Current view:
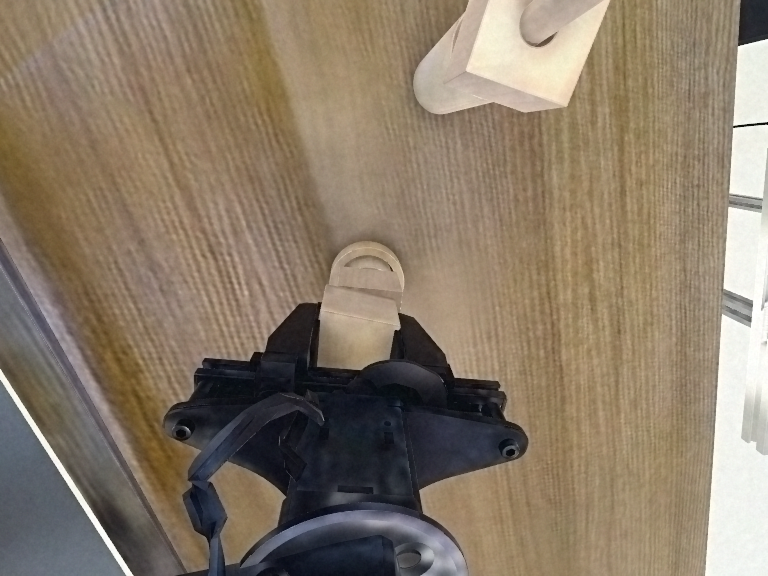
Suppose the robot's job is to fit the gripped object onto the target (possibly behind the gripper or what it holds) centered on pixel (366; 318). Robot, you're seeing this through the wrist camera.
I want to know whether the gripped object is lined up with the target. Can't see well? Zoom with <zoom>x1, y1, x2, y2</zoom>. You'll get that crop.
<zoom>300, 230, 460, 390</zoom>
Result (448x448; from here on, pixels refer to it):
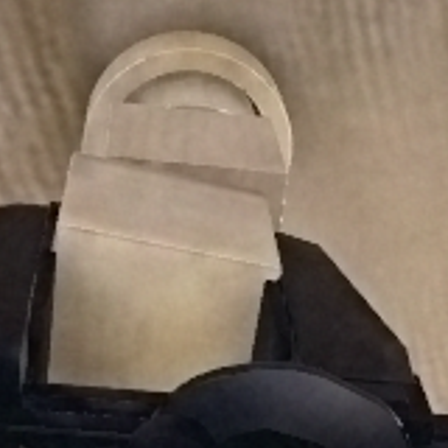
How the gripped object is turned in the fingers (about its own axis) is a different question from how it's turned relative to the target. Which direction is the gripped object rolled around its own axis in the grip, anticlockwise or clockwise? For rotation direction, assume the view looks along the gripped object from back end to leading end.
clockwise
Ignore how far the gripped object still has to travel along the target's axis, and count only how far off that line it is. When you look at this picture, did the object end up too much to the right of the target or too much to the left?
left
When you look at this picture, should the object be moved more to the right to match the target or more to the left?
right
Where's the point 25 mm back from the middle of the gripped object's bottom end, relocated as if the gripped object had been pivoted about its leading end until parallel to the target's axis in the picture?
x=150, y=328
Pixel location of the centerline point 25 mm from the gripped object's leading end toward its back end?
x=148, y=327
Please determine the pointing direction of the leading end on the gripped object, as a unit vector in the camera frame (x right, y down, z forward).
[-0.06, -0.33, 0.94]
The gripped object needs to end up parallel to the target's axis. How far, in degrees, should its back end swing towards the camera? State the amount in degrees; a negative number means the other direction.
0
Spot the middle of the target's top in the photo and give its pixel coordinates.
x=187, y=248
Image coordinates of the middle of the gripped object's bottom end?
x=150, y=254
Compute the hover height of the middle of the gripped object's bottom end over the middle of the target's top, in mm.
2.3 mm
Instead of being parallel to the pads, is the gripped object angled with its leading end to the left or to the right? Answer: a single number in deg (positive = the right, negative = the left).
0
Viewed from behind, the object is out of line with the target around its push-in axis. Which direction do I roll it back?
Counterclockwise
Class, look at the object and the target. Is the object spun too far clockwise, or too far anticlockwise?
clockwise
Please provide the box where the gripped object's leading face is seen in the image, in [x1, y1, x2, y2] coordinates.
[37, 149, 266, 352]
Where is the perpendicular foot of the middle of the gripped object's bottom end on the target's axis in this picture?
x=187, y=254
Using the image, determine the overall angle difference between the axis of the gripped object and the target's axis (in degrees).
1°
